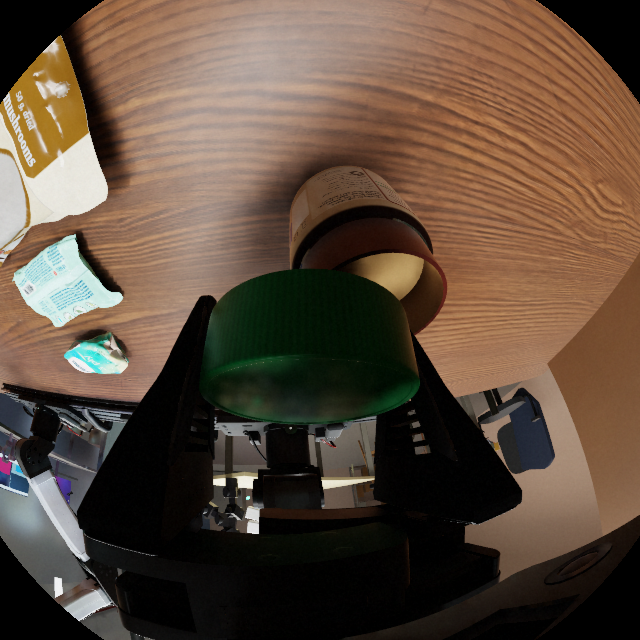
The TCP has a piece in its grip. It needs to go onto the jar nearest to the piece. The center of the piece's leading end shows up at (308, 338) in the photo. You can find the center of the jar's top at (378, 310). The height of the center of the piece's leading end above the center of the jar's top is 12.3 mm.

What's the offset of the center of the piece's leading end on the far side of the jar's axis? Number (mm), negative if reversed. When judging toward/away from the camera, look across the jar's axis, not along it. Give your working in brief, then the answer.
Leading end at (308, 338), jar at (378, 310)
Gap along the axis ≈ 12.3 mm
Pushed straight on, it lands at (305, 312)
Its miss has a component of 14.1 px nearer to the camera
Scale that way ≈ 1.71 px/mm
Offset = 14.1 / 1.71 = 8.2 mm
Answer: -8.2
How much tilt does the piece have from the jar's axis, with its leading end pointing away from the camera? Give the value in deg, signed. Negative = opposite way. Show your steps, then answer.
If it were straight, the piece would be seen about 54° from end-on
It's seen about 60° from end-on
Its rear end leans 60 - 54 = 6° further from the camera, so its leading end points nearer to the camera
Answer: -6
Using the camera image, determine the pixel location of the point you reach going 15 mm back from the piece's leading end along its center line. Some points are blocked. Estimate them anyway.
(309, 379)
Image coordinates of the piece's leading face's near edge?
(275, 271)
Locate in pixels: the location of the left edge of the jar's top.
(305, 326)
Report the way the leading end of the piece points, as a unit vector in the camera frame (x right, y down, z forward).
[-0.04, -0.83, 0.56]
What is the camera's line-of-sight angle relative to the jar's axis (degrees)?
51
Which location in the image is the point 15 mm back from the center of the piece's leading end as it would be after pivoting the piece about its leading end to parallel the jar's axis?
(312, 377)
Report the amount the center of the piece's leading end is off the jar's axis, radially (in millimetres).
28.6
